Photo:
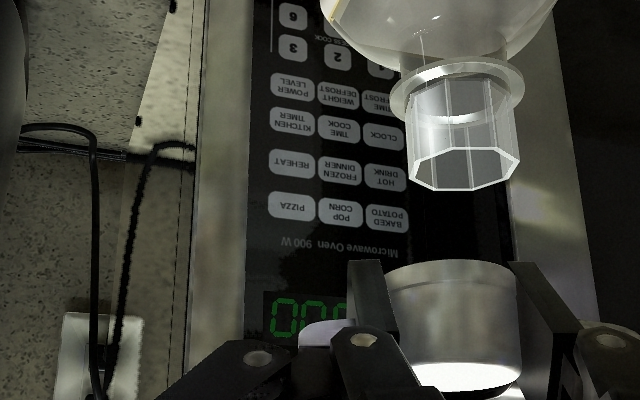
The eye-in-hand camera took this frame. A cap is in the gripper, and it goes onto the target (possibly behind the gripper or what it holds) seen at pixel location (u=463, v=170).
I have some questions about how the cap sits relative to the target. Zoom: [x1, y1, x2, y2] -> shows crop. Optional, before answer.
[210, 70, 540, 400]
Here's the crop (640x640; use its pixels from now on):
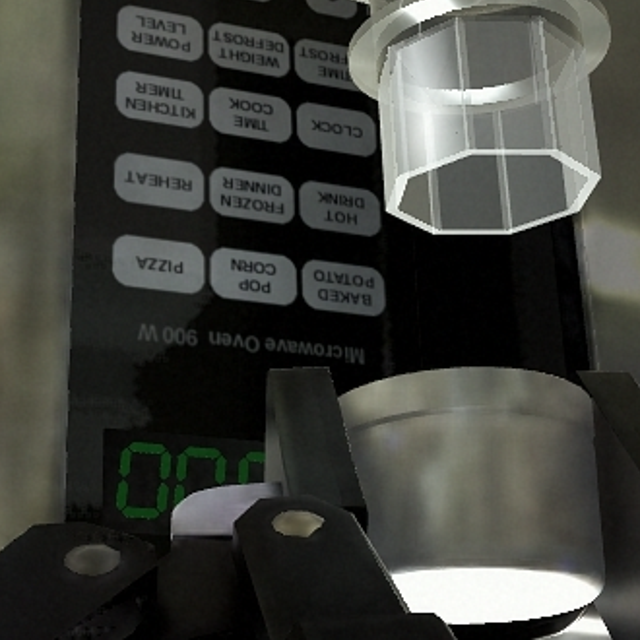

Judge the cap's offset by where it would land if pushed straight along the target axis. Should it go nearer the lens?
Yes

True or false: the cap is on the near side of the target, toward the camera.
False

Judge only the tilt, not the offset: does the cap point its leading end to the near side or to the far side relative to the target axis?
Far side

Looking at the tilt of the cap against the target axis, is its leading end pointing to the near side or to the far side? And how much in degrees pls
4.3° to the far side

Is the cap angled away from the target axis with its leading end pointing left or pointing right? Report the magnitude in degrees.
0.1° left

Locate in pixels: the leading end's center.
[454, 414]

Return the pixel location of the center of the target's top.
[490, 195]

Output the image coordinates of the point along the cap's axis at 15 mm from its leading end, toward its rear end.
[464, 540]

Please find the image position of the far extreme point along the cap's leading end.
[460, 456]

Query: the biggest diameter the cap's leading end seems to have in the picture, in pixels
273

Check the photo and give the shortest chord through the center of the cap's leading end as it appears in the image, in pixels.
89

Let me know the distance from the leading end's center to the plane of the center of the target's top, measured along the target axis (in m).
0.027

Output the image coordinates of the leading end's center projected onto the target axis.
[510, 407]

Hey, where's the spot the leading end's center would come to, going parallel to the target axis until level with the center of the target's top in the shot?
[438, 205]
